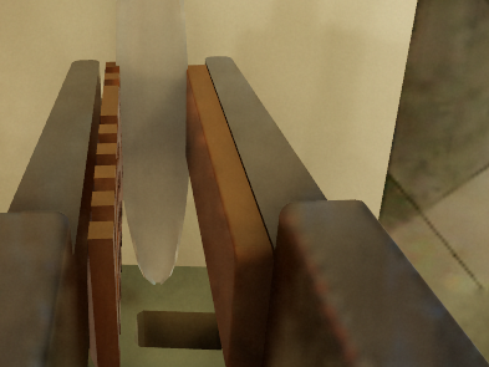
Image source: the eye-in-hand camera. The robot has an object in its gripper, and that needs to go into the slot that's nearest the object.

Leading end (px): (157, 279)
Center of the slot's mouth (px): (180, 329)
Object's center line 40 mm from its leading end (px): (150, 50)
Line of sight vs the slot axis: 39.8°
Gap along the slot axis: 5.8 mm
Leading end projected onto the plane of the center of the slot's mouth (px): (157, 304)
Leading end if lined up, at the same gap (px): (180, 302)
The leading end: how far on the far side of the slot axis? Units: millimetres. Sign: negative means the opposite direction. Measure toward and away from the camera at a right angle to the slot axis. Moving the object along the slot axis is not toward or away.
4.9
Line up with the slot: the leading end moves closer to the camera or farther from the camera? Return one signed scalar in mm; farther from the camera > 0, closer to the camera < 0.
-4.9
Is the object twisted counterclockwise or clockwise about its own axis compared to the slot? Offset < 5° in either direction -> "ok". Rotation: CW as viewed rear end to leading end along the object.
Counterclockwise
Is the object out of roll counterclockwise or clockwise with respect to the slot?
Counterclockwise
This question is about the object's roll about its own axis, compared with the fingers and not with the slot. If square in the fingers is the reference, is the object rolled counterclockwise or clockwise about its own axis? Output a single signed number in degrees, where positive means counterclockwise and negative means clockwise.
1.5
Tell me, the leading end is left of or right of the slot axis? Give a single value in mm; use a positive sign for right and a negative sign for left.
-3.7
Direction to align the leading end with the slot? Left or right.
Right
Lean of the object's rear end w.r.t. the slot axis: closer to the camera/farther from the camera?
Farther
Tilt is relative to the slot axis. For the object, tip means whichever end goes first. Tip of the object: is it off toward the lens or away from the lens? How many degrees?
Toward the lens, 4.9°
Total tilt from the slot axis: 4.9°
